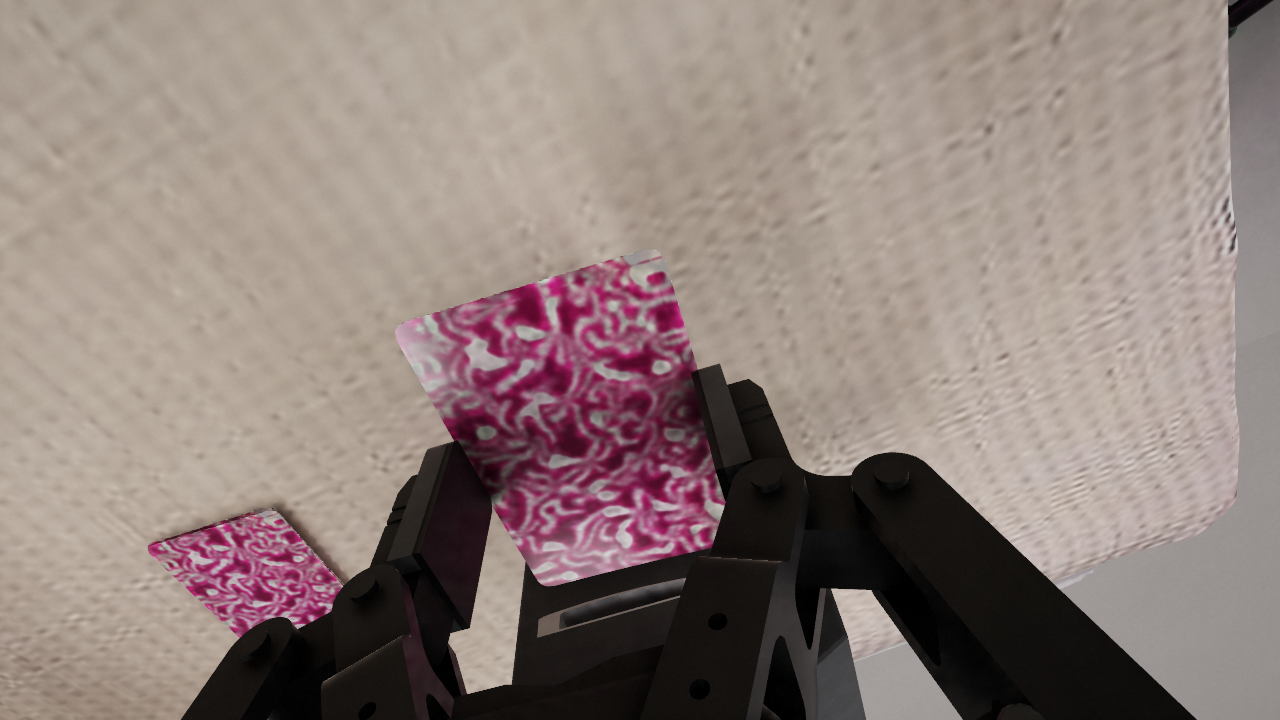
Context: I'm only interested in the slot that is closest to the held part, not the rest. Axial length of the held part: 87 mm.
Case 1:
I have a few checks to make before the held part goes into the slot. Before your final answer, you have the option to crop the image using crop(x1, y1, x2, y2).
crop(370, 0, 990, 620)
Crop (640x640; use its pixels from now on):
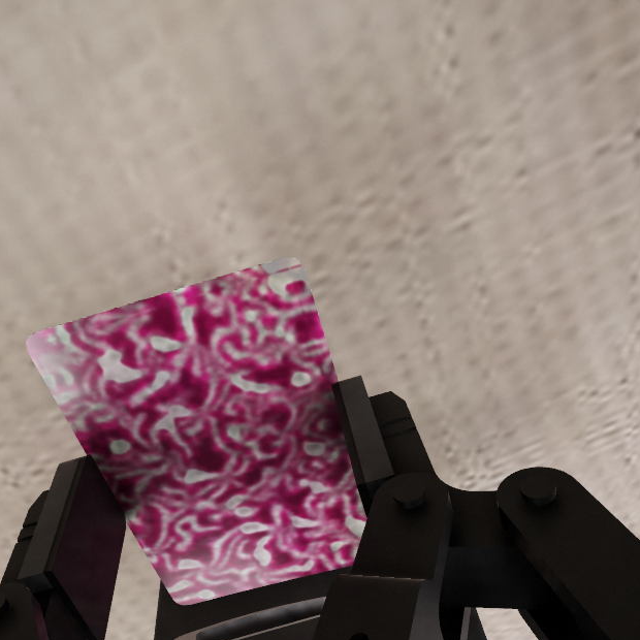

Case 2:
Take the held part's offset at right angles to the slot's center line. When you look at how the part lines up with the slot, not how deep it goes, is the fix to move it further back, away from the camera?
Yes

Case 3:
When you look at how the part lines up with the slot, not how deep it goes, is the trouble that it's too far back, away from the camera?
No

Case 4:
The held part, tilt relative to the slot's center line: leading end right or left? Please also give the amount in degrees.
0.5° left
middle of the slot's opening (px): [303, 609]
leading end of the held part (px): [282, 581]
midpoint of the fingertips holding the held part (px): [223, 458]
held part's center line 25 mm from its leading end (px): [253, 516]
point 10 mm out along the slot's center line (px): [293, 587]
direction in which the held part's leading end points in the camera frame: [0.29, 0.80, 0.53]
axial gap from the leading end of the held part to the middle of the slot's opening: 17.6 mm
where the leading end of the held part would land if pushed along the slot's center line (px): [301, 621]
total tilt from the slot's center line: 0.6°
